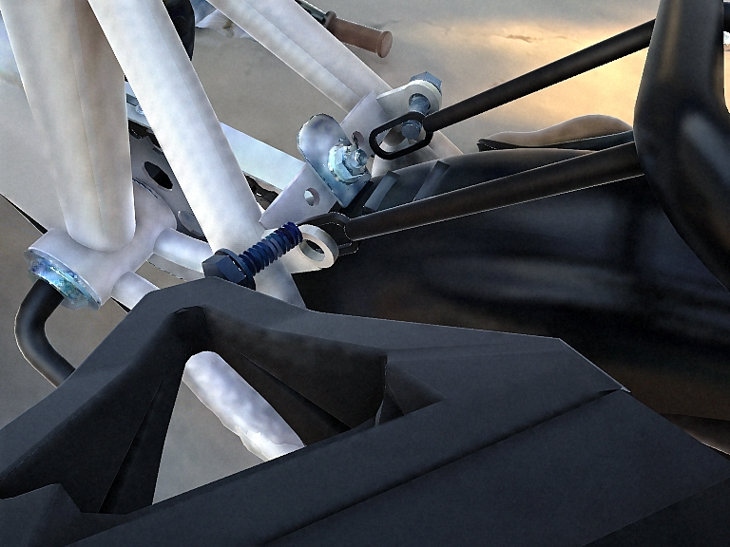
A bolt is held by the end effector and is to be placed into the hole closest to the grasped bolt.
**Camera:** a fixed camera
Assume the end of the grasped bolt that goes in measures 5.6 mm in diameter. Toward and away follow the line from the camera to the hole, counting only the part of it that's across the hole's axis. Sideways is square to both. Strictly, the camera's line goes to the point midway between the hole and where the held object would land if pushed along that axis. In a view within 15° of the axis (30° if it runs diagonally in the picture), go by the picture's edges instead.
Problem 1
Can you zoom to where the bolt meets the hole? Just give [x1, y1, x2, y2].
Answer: [170, 110, 350, 290]
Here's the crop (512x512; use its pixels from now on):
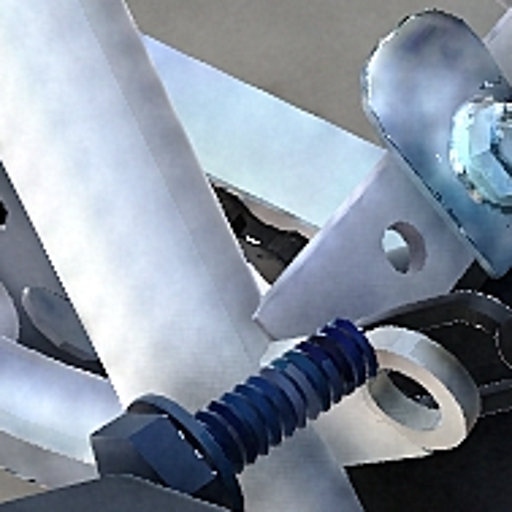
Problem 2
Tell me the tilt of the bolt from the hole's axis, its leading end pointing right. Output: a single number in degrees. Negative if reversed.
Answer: +14
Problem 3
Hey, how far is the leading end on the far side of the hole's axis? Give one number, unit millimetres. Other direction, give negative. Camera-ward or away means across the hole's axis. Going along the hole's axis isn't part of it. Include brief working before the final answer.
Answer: Leading end at (352, 349), hole at (404, 400)
Gap along the axis ≈ 2.6 mm
Pushed straight in, it lands at (369, 328)
Its miss has a component of 36.8 px closer to the camera
Scale that way ≈ 6.64 px/mm
Offset = 36.8 / 6.64 = 5.5 mm
So: -5.5
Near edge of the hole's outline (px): (419, 382)
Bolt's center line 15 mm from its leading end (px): (210, 447)
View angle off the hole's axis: 57 degrees
